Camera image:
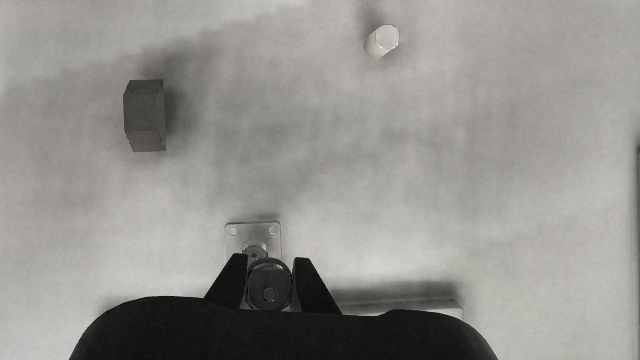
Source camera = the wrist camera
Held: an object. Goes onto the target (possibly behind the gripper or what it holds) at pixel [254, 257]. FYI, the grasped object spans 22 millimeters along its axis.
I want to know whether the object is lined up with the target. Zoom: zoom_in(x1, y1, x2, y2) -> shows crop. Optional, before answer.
zoom_in(210, 210, 330, 330)
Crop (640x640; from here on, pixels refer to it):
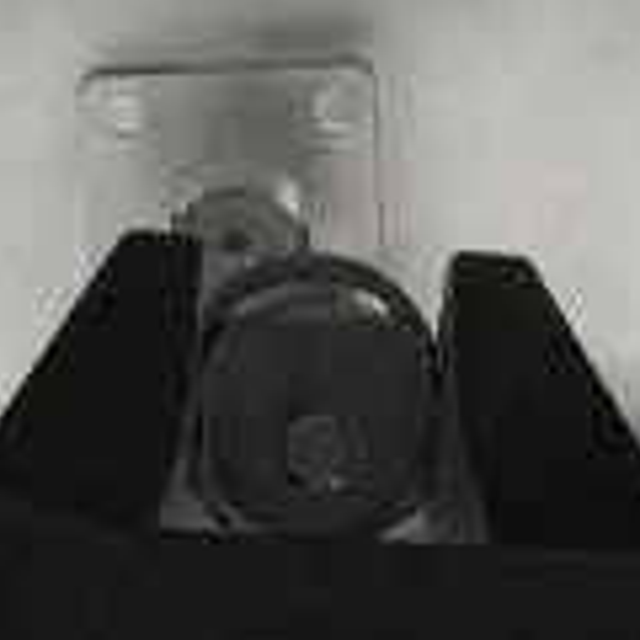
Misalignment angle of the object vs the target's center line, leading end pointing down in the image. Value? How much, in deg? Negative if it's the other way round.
2
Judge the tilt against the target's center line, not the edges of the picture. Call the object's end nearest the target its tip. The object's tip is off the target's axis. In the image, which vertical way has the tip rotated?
Down
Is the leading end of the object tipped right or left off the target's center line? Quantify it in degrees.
1° right
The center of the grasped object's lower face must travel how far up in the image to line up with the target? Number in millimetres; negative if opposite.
6.3
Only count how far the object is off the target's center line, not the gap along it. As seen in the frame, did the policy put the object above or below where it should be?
Below
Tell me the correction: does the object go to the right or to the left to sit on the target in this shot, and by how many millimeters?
To the left, 3.7 millimeters
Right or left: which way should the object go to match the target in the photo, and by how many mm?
Left, 3.7 mm
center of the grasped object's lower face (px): (306, 384)
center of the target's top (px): (235, 255)
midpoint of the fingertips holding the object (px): (295, 316)
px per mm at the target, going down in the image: 18.0
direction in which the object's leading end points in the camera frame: [-0.10, 0.00, 0.99]
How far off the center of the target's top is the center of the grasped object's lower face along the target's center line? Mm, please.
Can't tell exactly from nearly end-on: roughly 0 to 16 mm. A side view would help.
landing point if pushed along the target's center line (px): (303, 366)
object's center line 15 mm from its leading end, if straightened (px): (317, 442)
